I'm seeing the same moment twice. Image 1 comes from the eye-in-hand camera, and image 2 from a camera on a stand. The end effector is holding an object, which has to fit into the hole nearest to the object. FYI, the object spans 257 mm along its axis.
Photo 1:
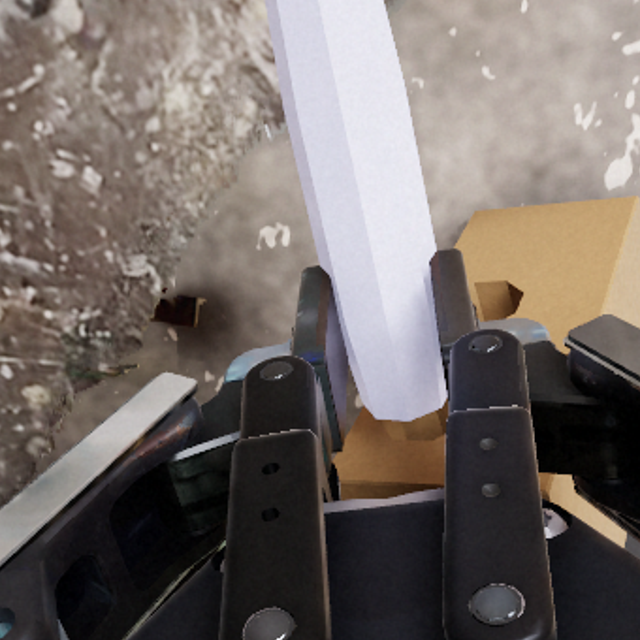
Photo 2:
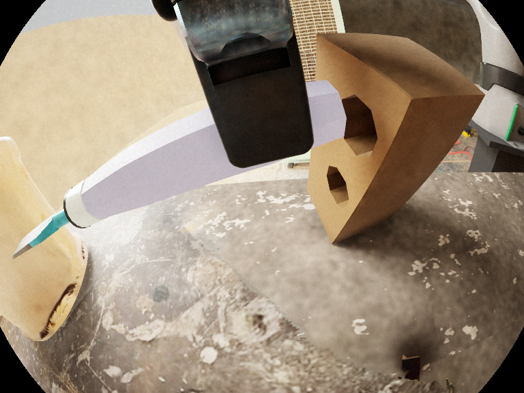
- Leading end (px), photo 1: (407, 395)
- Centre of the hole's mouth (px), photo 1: (428, 407)
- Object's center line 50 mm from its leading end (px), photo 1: (362, 182)
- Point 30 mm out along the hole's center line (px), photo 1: (393, 301)
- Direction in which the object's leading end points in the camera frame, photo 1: [0.19, 0.86, 0.46]
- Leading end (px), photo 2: (331, 109)
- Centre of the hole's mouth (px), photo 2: (356, 126)
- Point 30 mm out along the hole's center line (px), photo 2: (281, 146)
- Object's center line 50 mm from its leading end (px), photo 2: (185, 156)
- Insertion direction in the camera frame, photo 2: [0.95, -0.31, 0.03]
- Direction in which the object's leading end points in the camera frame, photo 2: [0.95, -0.30, -0.07]
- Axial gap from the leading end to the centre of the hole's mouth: 11 mm
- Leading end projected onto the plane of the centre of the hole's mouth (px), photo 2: (359, 104)
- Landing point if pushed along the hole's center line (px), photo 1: (420, 434)
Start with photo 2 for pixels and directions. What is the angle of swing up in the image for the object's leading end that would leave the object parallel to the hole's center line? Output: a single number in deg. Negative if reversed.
-1
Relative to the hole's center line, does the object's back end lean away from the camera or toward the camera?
Away
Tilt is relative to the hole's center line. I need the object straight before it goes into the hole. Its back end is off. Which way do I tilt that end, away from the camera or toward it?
Toward the camera.
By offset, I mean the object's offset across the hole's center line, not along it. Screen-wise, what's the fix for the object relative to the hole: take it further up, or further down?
Take it further down on the screen.
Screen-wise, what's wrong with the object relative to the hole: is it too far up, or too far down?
It's too far up on the screen.
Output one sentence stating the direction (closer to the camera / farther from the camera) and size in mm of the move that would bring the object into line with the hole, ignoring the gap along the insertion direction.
Move it 6 mm farther from the camera.
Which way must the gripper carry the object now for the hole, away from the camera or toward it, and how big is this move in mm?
Away from the camera, 6 mm.
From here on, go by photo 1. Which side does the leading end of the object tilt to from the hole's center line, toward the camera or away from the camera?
Toward
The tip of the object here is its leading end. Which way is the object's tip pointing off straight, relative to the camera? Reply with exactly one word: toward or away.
toward
